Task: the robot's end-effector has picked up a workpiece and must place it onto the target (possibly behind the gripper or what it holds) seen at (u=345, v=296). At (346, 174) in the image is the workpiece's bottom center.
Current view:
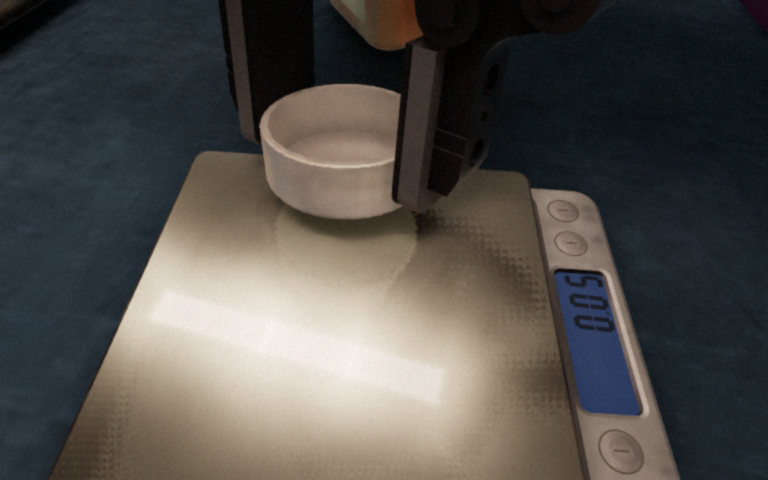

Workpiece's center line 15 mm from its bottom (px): (345, 122)
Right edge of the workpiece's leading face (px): (424, 172)
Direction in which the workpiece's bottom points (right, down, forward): [-0.03, 0.75, 0.66]
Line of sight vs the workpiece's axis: 56°
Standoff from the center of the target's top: 9.4 mm
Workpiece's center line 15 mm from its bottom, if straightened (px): (345, 126)
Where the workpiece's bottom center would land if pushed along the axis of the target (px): (346, 200)

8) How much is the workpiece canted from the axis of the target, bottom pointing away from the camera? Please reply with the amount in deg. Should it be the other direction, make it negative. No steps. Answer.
-7

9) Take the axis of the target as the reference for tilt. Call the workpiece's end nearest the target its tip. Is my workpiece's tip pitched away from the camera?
No.

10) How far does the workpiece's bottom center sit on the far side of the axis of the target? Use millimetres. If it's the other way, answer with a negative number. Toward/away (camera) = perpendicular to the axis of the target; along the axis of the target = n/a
32.1

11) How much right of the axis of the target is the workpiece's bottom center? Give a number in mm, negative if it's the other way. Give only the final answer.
0.9

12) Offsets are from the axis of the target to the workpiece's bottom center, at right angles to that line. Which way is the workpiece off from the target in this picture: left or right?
right
